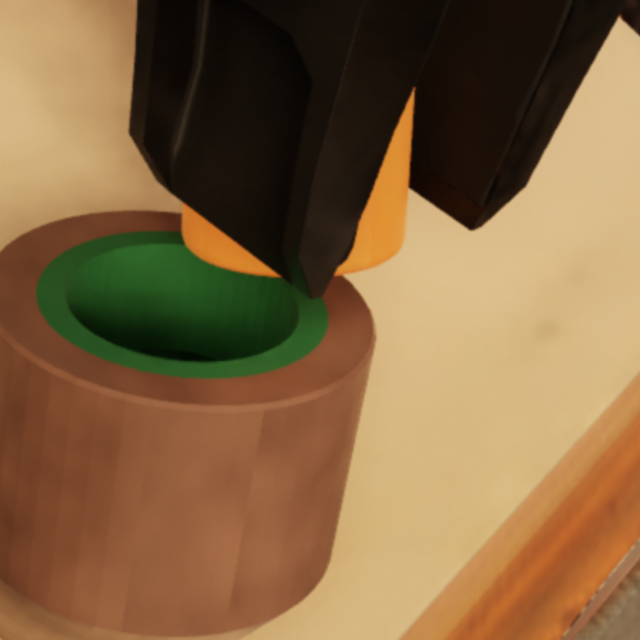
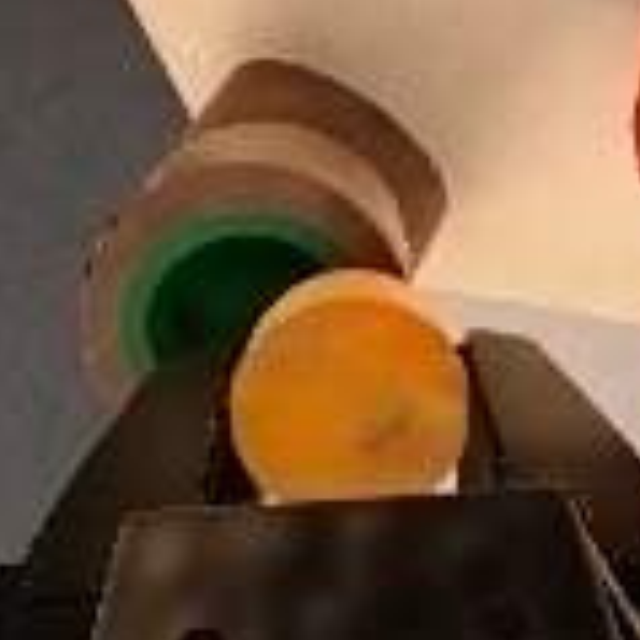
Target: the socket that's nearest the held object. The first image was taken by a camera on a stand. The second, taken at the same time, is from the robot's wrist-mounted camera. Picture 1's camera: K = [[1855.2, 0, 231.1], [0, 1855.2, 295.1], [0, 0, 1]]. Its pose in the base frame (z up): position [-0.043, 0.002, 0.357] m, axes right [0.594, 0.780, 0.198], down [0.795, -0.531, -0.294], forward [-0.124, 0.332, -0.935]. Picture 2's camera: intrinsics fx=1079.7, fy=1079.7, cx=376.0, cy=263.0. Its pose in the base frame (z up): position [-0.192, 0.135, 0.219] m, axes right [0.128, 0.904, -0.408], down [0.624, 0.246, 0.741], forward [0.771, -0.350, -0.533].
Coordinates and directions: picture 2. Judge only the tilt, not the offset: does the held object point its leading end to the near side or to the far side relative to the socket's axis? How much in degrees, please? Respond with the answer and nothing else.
far side, 10°

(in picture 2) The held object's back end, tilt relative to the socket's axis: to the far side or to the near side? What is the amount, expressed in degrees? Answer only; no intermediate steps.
near side, 10°

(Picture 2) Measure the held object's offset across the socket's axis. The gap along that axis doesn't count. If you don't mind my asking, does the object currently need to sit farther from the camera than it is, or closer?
closer

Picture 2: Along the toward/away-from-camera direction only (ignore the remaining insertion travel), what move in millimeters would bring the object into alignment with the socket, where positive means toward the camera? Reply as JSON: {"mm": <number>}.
{"mm": 0.7}
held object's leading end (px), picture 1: (291, 242)
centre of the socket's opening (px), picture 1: (181, 299)
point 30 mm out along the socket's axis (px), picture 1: (216, 60)
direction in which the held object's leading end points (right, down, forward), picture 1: [-0.03, 0.94, 0.35]
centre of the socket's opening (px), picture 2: (247, 327)
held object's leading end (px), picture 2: (349, 364)
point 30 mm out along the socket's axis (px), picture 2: (218, 423)
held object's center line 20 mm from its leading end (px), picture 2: (350, 401)
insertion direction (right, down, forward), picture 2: [-0.01, -0.30, 0.95]
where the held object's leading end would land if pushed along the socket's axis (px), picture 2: (350, 349)
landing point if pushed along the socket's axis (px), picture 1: (284, 281)

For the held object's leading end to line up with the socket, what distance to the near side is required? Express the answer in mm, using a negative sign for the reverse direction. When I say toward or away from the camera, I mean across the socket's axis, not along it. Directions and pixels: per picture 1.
8.7
